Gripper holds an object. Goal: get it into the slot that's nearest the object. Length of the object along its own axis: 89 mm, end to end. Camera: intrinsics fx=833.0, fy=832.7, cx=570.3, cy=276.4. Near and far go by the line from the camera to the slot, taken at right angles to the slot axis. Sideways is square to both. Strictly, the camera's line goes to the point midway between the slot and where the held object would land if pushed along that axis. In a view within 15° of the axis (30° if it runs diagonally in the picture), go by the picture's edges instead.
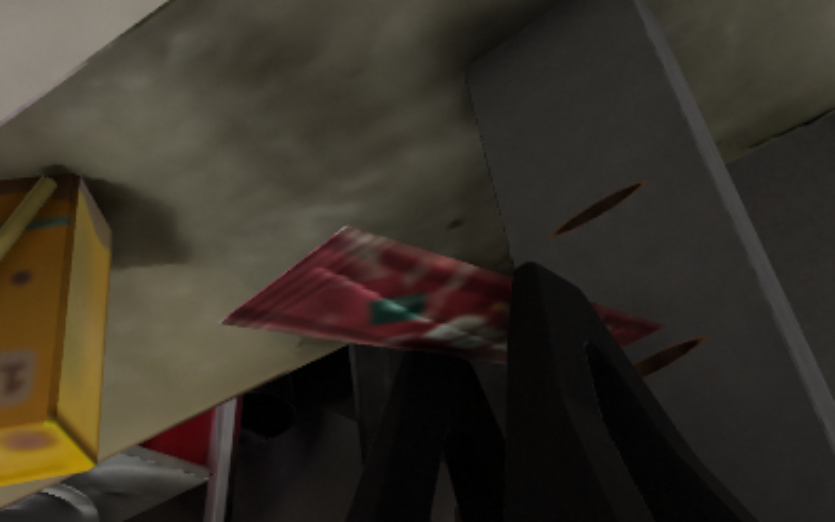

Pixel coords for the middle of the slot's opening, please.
[649, 365]

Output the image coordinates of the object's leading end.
[617, 350]

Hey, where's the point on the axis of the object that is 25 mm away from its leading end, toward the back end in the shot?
[554, 336]

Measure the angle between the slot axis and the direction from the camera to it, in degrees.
30.9

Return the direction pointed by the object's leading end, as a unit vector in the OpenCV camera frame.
[0.51, 0.18, 0.84]

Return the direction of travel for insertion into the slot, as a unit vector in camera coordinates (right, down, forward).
[0.51, 0.36, 0.78]

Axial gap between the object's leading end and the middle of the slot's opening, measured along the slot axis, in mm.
10.1 mm

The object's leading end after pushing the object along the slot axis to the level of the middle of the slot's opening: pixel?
[639, 363]

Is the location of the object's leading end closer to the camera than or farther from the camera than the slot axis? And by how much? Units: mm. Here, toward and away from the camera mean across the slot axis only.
2.5 mm farther

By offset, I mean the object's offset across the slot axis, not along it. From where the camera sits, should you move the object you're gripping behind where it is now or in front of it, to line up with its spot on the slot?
In front

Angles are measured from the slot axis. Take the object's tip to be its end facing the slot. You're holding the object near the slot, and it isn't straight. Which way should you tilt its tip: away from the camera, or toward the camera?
toward

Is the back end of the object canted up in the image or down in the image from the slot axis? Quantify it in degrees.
9.5° down
